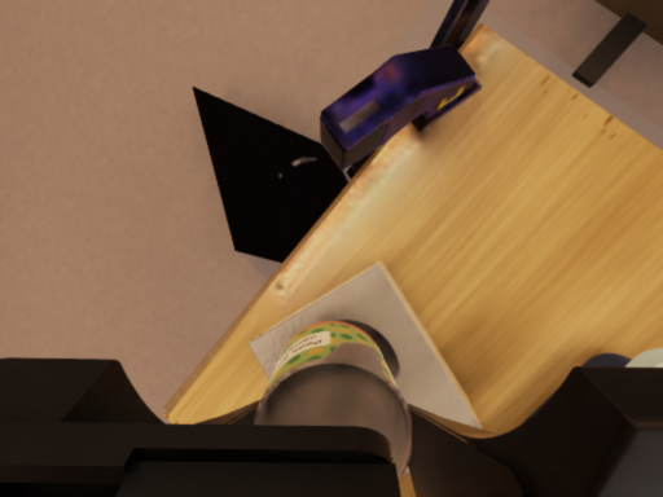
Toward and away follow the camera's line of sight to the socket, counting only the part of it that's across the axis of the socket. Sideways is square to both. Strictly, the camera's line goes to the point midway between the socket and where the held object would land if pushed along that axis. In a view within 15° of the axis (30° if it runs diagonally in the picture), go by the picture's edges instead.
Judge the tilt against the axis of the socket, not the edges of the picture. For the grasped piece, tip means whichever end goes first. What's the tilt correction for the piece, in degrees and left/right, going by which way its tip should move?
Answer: 12° right
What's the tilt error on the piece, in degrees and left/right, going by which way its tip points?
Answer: 12° left
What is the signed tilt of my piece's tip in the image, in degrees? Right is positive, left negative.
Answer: -12°
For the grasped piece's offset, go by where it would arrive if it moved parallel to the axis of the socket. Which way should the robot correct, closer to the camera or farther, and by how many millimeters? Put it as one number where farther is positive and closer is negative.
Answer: +1.9 mm
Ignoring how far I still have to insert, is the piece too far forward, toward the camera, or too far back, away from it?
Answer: It's too far forward.
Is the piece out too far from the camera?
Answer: No
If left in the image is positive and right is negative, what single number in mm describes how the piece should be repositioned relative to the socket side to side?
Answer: -7.5 mm
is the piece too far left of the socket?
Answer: yes
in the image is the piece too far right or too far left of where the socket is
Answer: too far left
